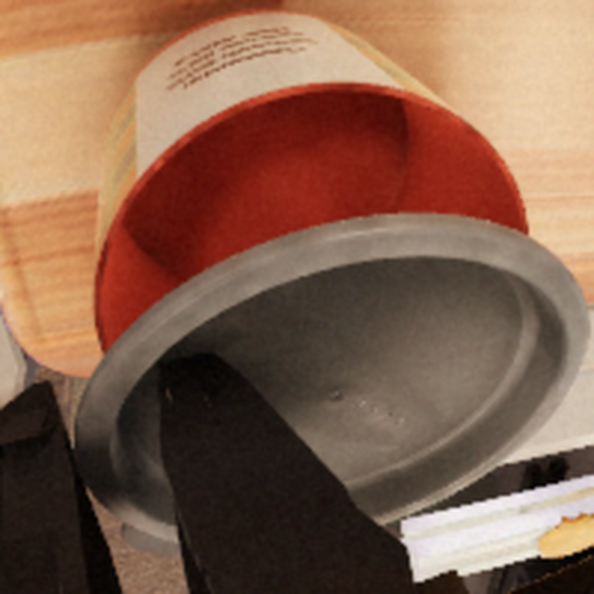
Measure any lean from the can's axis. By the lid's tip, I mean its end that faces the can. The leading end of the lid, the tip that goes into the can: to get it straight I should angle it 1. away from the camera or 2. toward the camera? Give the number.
1
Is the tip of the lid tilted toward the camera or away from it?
toward
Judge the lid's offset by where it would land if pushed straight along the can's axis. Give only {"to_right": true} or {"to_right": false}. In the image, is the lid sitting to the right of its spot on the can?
{"to_right": false}
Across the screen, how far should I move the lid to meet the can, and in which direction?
3.3 mm to the right
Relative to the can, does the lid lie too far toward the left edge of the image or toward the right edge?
It lies too far toward the left edge.
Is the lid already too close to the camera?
No
